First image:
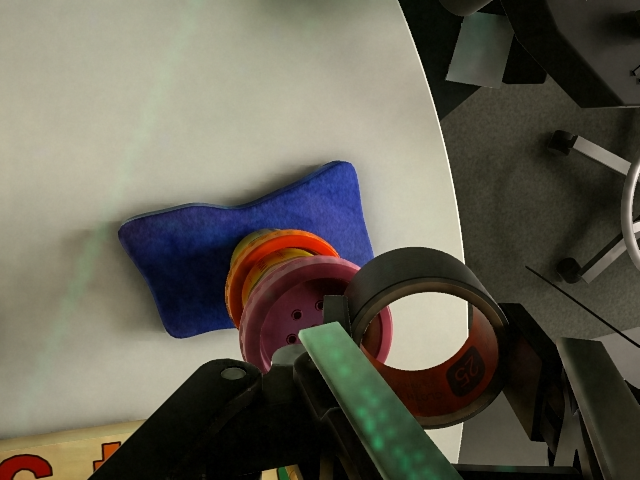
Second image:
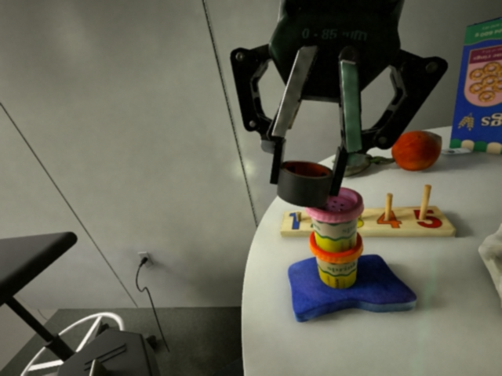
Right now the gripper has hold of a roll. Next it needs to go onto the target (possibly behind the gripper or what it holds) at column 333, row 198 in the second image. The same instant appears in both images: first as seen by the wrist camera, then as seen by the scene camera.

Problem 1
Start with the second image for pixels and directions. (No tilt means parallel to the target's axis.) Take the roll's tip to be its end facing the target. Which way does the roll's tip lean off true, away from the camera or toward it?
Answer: Toward
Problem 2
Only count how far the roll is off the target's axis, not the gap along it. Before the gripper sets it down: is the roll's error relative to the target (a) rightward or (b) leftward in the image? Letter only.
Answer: b
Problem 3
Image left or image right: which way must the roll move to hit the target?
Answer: Image right
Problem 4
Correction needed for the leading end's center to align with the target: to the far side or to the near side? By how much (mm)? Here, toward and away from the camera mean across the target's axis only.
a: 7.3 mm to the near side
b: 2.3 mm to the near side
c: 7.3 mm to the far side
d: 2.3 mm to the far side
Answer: c
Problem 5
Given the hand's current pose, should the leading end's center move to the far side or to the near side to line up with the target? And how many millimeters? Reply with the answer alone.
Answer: Far side, 7.3 mm
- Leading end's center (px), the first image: (413, 316)
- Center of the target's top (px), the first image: (322, 338)
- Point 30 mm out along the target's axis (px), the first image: (350, 377)
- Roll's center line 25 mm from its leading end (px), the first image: (428, 354)
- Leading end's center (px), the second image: (301, 195)
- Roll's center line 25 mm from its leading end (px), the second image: (306, 169)
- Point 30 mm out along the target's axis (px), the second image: (331, 168)
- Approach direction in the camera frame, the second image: [0.21, 0.87, 0.44]
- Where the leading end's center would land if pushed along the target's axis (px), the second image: (302, 204)
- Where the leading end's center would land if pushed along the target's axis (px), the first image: (400, 306)
